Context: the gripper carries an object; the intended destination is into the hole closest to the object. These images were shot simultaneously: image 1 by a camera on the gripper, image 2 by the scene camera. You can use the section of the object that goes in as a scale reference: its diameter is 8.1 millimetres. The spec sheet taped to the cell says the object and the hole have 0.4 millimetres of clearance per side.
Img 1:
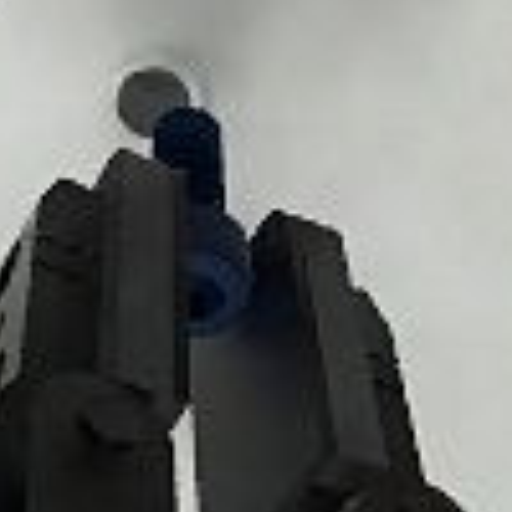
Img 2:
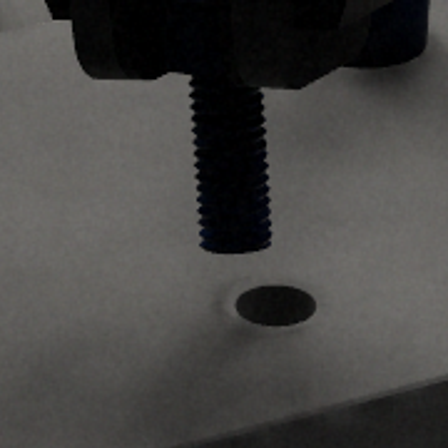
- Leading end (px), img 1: [186, 131]
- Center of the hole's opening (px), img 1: [153, 103]
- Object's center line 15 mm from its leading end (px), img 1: [188, 215]
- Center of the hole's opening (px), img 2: [275, 304]
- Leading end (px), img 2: [236, 246]
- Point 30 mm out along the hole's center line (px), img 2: [281, 56]
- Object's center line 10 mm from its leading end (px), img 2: [230, 157]
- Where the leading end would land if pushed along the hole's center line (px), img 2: [235, 301]
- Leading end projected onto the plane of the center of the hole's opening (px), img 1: [190, 109]
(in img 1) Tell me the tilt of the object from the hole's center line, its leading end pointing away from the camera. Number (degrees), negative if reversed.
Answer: -14
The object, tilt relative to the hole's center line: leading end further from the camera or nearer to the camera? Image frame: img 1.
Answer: Nearer
